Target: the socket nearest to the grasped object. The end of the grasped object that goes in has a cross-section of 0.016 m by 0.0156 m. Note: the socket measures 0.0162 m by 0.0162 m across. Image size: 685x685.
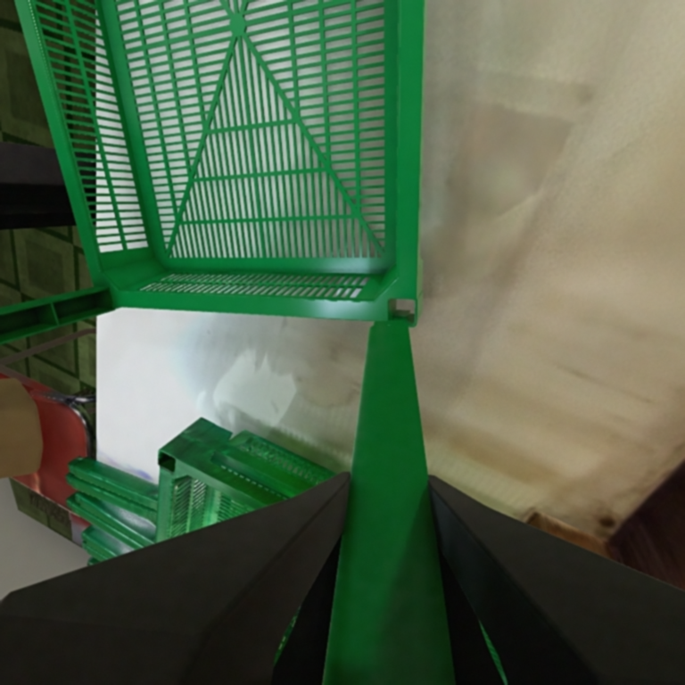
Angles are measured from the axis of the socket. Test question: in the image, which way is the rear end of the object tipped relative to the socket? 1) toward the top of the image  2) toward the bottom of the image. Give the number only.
2
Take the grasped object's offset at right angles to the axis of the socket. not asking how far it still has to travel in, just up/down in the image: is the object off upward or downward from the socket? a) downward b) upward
a
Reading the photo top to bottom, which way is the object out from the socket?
Toward the bottom
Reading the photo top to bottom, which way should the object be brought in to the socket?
Toward the top
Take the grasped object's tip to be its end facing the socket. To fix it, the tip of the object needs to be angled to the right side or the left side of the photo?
It needs to be angled to the right side.
